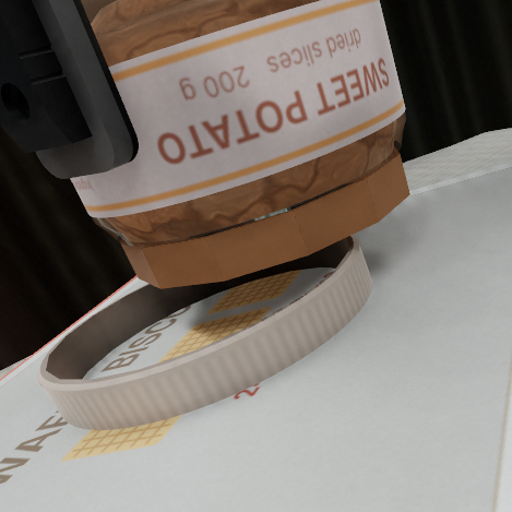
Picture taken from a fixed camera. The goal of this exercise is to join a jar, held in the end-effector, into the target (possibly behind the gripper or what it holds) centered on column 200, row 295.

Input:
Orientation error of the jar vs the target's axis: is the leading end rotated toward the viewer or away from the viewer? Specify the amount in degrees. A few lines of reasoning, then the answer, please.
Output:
If it were straight, the jar would be seen about 79° from end-on
It's seen about 78° from end-on
Its back end leans 79 - 78 = 1° toward the viewer, so its leading end points away from the viewer
Answer: 1° away
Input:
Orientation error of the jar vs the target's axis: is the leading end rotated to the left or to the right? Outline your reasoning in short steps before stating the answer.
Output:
Leading end at (274, 227)
50 mm back along its center line: (198, 18)
If it were straight, that would be at (190, 21)
The difference has a component of 7.7 px to the right
At about 4.3 px/mm, that's 7.7 / 4.3 = 1.8 mm
Its back end leans asin(1.8 / 50) = 2° that way, so its leading end points to the left
Answer: left
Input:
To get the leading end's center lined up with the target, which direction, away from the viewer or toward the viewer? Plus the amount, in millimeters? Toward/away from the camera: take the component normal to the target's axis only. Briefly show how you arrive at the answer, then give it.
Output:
Leading end at (274, 227), target at (200, 295)
Gap along the axis ≈ 4.9 mm
Pushed straight in, it lands at (281, 244)
Its miss has a component of 16.5 px away from the viewer
Scale that way ≈ 0.9 px/mm
Offset = 16.5 / 0.9 = 18.3 mm
Answer: 18.3 mm toward
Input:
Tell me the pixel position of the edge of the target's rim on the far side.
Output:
(195, 263)
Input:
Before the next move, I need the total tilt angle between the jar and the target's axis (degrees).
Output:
2
